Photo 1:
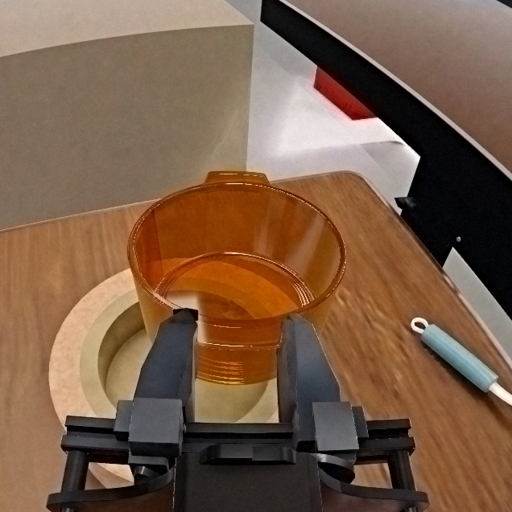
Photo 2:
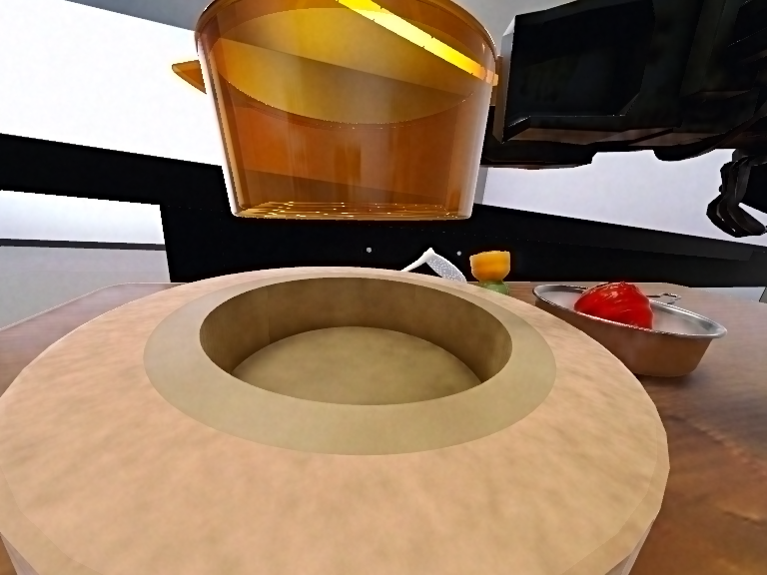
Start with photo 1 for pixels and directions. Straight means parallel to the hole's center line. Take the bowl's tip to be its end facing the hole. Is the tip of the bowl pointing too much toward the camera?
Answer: Yes
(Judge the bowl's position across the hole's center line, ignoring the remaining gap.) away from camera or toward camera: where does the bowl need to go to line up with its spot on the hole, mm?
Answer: toward camera, 6.3 mm
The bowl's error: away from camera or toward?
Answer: Away from the camera.
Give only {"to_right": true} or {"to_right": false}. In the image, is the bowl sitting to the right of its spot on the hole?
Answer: {"to_right": true}
